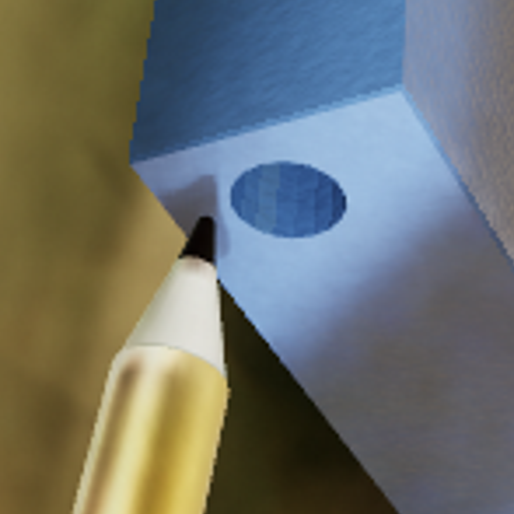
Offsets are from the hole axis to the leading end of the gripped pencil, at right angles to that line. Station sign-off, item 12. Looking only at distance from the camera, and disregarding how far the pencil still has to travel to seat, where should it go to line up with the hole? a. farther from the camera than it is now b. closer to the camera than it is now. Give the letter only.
a
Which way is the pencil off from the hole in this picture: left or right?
left
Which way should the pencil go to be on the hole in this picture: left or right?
right
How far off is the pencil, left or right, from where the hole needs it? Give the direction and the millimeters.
6.1 mm left
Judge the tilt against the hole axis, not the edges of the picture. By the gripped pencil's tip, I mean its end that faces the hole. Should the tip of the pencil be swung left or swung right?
It should be swung left.
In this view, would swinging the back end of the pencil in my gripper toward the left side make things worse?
Yes
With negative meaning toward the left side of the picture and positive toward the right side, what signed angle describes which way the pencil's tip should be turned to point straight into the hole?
-5°
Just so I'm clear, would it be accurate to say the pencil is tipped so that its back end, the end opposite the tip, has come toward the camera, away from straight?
No
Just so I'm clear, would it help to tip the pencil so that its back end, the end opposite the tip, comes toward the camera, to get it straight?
Yes
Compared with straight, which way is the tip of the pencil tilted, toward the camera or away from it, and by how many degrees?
Toward the camera, 5°
